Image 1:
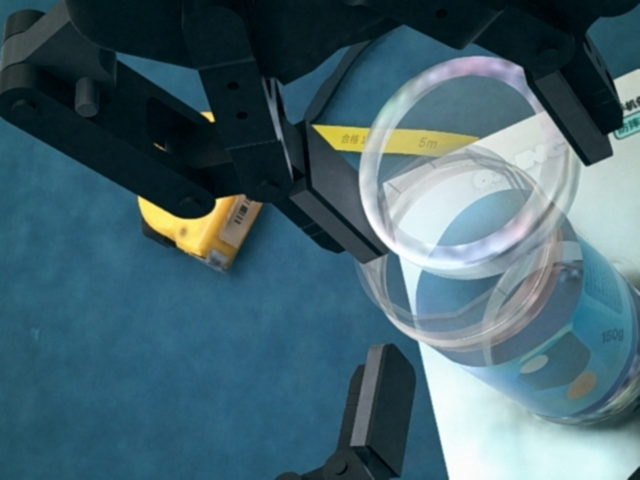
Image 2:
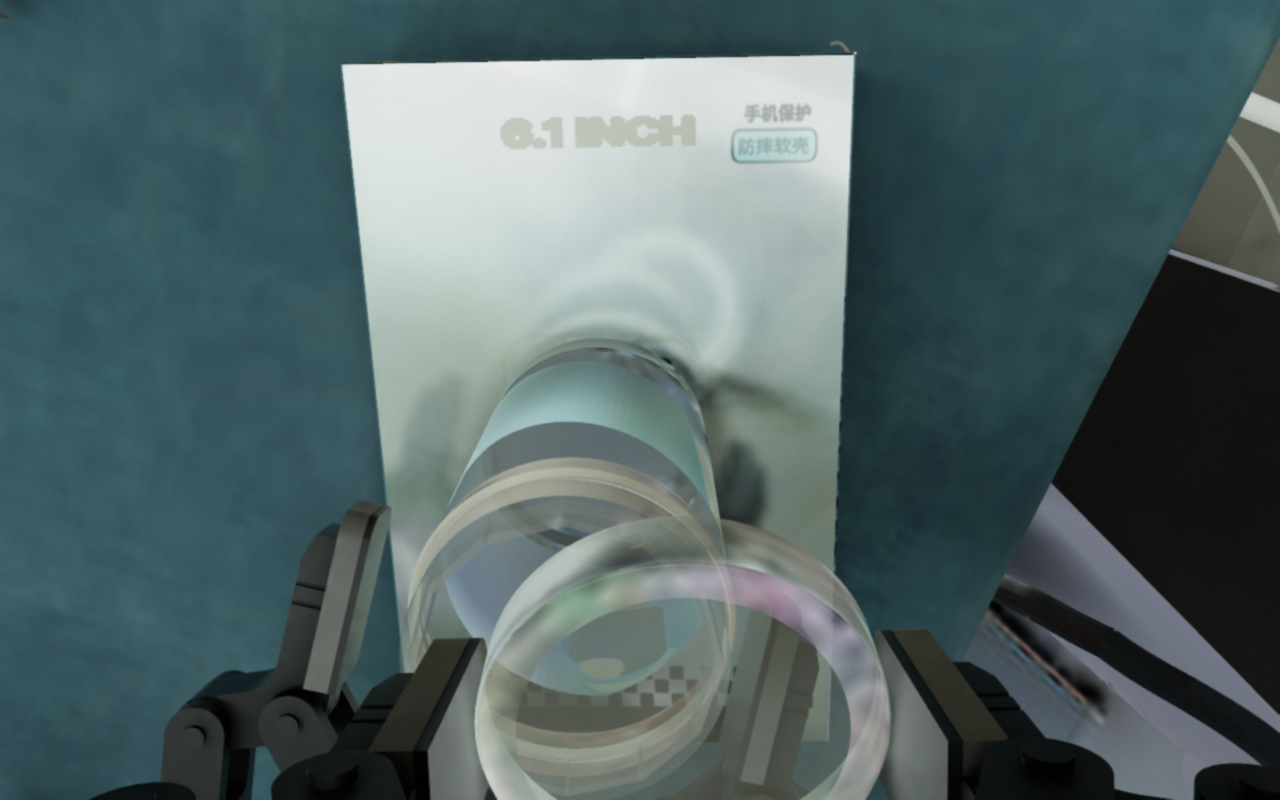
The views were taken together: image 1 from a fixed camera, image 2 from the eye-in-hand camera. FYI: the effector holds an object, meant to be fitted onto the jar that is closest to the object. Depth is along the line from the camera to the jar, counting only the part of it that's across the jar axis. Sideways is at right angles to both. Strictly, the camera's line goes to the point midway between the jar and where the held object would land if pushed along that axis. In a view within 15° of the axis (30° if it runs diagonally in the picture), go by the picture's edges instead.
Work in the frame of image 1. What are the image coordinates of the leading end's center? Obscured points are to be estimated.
(474, 173)
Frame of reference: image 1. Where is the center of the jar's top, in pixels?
(438, 230)
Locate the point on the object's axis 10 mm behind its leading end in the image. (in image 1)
(459, 160)
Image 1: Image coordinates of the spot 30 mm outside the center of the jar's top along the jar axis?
(386, 188)
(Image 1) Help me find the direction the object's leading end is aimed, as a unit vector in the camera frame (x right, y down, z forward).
[0.48, 0.26, 0.84]
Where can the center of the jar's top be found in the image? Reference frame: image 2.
(564, 660)
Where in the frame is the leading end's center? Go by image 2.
(680, 686)
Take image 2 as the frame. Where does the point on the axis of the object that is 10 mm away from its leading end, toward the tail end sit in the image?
(683, 735)
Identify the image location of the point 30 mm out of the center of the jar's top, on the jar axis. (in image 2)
(546, 787)
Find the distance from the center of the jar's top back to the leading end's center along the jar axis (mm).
13.4 mm
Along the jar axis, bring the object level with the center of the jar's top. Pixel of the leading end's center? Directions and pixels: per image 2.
(678, 637)
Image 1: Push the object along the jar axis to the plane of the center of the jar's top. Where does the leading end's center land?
(495, 193)
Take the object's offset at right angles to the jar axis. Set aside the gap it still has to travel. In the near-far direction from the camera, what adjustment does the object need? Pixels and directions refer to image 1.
Move it farther from the camera.
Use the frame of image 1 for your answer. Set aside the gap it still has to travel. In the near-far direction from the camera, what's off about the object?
It's too near the camera.
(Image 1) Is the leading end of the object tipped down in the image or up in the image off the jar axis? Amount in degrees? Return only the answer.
up, 2°
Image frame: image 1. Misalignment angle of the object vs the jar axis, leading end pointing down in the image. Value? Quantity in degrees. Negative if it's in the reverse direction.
-2
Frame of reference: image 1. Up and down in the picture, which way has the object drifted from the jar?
Up
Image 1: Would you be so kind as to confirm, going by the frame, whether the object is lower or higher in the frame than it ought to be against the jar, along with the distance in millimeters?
Higher, 17.3 mm
